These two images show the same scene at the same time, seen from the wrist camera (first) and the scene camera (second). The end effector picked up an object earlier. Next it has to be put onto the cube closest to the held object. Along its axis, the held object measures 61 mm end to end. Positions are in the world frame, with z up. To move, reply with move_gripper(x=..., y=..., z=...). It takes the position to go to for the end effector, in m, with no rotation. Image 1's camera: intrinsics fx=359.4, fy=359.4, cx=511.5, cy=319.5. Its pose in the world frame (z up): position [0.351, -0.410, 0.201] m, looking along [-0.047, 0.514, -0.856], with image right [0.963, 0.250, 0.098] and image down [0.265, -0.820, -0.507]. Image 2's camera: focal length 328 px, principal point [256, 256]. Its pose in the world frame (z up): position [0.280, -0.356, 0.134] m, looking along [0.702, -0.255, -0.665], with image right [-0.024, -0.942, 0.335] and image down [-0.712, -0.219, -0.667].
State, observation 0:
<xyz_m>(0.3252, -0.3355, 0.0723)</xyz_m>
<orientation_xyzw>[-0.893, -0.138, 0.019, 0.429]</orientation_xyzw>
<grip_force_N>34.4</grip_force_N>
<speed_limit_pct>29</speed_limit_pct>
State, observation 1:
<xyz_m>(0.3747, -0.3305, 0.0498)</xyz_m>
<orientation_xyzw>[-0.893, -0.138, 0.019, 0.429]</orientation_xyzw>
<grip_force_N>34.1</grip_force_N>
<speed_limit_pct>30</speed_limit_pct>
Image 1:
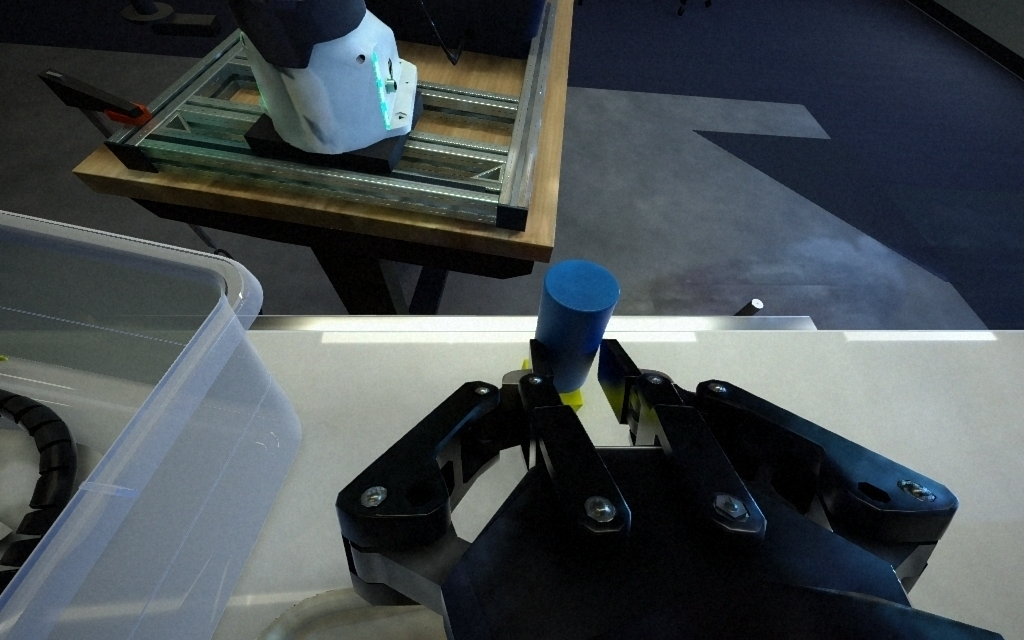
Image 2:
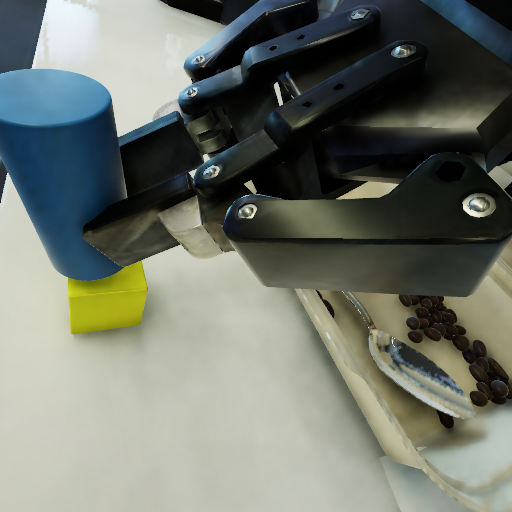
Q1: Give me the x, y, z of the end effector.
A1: (0.3747, -0.3305, 0.0498)
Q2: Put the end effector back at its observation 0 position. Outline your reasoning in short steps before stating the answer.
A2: Now at (0.3747, -0.3305, 0.0498)
Move by (-0.0495, -0.0050, 0.0225)
x: 0.3747 - 0.0495 = 0.3252
y: -0.3305 - 0.0050 = -0.3355
z: 0.0498 + 0.0225 = 0.0723
Answer: move_gripper(x=0.3252, y=-0.3355, z=0.0723)
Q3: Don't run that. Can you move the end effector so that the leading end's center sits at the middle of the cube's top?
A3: move_gripper(x=0.3740, y=-0.3356, z=0.0437)
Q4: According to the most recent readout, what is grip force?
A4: 34.1 N
